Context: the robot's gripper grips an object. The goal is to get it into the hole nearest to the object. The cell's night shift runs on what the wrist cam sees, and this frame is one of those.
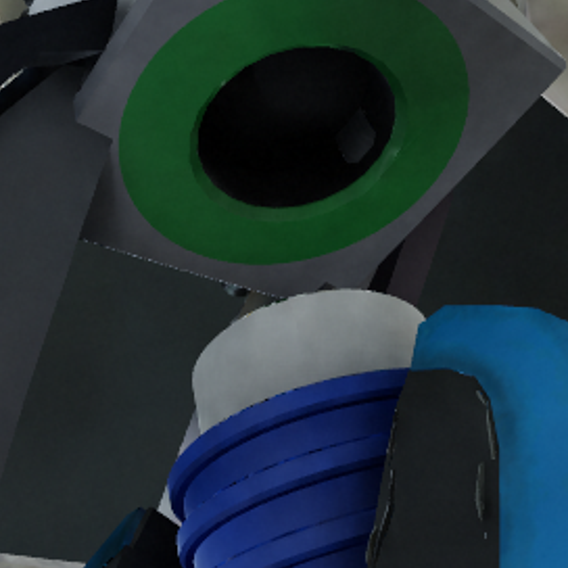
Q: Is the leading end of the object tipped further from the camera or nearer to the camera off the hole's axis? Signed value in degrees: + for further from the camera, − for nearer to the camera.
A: 0
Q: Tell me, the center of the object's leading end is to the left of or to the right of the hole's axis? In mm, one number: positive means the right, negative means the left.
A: -9.8
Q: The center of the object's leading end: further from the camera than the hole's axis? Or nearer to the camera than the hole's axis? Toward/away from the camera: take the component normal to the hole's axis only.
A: Further
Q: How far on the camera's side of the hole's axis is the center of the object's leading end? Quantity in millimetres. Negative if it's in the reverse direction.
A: -5.3
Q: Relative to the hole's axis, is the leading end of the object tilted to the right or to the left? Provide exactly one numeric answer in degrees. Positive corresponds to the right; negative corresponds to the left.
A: +3
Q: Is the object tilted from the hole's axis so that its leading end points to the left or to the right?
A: Right
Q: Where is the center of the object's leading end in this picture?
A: [311, 361]
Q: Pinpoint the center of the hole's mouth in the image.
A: [300, 140]
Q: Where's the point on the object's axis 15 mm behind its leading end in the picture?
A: [340, 461]
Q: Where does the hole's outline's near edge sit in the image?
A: [273, 54]
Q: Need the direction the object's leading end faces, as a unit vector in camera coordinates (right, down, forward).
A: [-0.28, -0.66, 0.70]
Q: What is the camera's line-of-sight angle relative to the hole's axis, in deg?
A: 42
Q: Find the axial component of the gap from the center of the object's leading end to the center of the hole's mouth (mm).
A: 35.8
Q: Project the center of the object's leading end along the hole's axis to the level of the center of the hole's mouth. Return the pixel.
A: [252, 183]
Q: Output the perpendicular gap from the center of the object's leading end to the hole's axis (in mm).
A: 11.1
